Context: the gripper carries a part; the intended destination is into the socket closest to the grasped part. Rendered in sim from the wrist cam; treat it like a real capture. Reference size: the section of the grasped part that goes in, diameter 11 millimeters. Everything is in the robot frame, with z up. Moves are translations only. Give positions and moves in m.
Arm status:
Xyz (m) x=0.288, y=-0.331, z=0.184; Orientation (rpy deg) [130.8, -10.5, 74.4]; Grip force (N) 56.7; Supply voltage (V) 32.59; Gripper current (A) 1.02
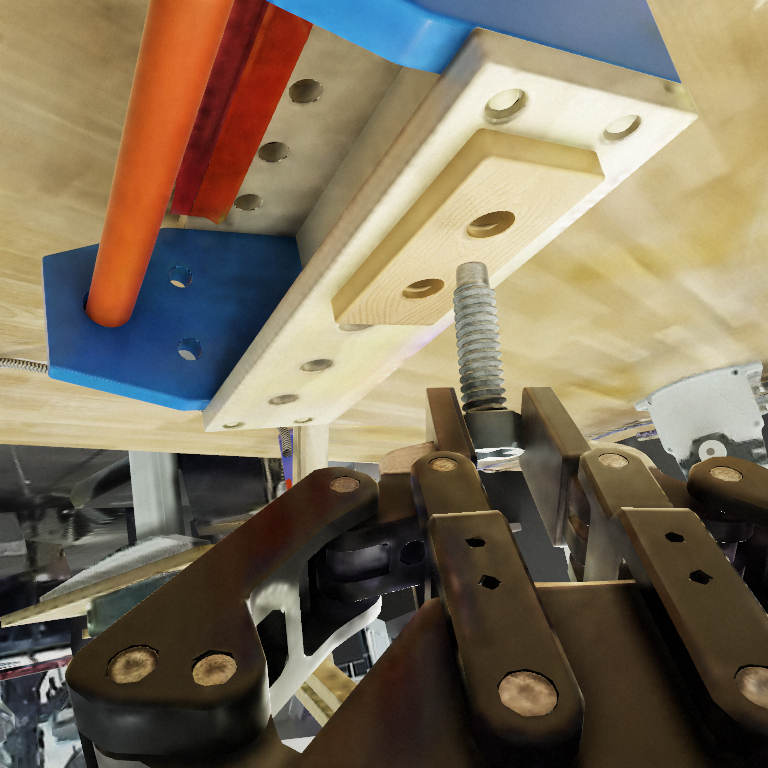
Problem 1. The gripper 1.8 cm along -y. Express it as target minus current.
x=0.000, y=-0.018, z=0.000
